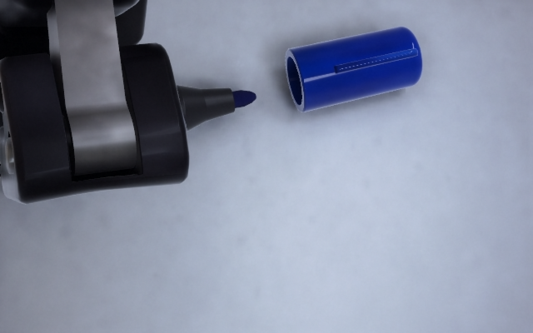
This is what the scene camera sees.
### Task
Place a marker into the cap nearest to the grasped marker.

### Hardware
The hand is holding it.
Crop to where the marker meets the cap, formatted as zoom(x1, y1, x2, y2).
zoom(170, 20, 330, 180)
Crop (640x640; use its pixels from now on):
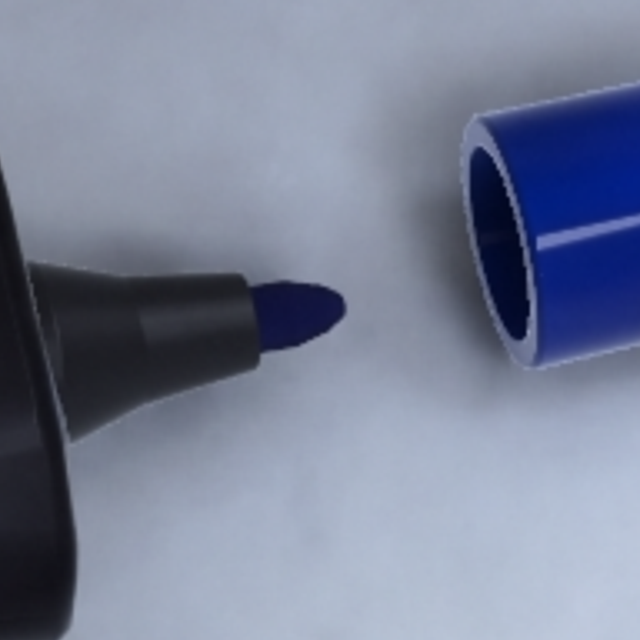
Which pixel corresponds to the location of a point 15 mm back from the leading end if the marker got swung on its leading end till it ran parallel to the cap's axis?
(132, 352)
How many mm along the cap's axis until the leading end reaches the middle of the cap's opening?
11.0 mm
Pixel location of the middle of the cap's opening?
(499, 244)
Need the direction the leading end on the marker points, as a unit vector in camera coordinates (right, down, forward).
[0.95, -0.18, 0.24]
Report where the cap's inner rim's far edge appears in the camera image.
(478, 249)
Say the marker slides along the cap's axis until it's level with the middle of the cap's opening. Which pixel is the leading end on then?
(499, 270)
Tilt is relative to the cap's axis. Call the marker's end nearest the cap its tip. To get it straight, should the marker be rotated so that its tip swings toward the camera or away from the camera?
Toward the camera
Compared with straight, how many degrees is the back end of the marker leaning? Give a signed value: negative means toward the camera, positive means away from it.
-4°
